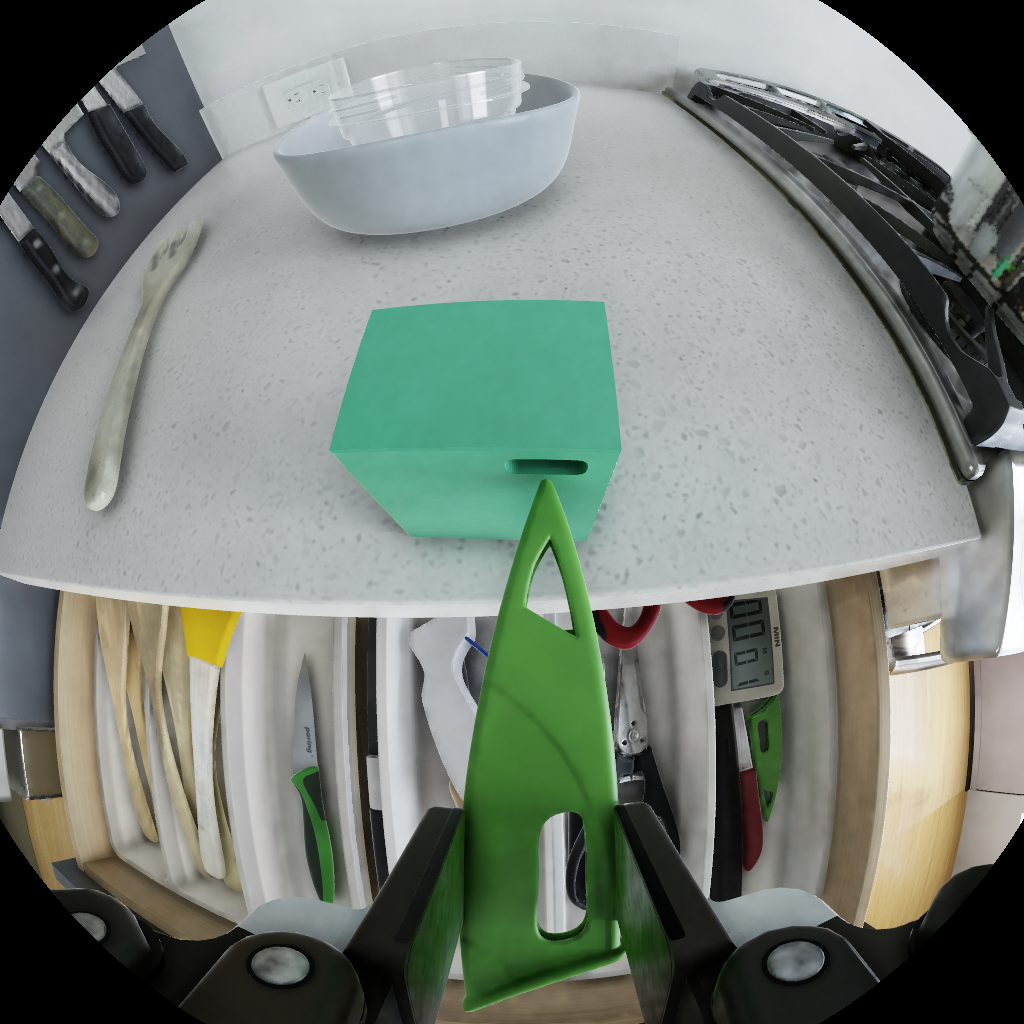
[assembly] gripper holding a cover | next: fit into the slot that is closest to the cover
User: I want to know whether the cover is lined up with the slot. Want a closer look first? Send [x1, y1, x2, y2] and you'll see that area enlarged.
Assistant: [320, 340, 740, 760]
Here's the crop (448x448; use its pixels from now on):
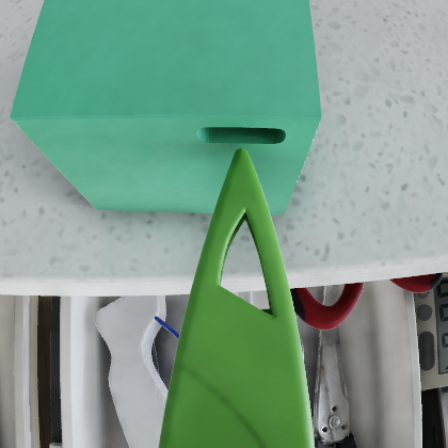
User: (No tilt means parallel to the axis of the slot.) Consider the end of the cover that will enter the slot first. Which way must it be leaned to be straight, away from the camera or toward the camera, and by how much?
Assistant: Toward the camera, 6.2°
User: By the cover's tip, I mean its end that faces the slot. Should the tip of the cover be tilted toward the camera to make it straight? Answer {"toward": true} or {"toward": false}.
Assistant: {"toward": true}
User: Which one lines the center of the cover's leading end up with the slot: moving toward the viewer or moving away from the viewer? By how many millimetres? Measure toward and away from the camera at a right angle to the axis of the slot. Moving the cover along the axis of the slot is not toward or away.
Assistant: 5 mm toward
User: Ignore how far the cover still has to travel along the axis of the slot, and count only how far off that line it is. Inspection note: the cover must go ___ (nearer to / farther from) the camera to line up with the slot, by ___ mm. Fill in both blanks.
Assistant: Nearer to, 5 mm
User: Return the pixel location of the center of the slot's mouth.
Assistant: [241, 135]
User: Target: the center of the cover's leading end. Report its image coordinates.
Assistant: [241, 153]
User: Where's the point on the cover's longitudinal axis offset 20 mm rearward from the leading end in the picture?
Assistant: [239, 257]
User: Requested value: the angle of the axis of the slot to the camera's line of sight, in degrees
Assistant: 63.5
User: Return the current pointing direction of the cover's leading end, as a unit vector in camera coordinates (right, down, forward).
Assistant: [0.06, -0.90, 0.44]
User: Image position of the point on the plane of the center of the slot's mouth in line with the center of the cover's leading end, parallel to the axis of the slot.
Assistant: [241, 147]
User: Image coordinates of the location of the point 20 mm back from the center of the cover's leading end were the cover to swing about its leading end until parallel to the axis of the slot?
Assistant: [239, 260]
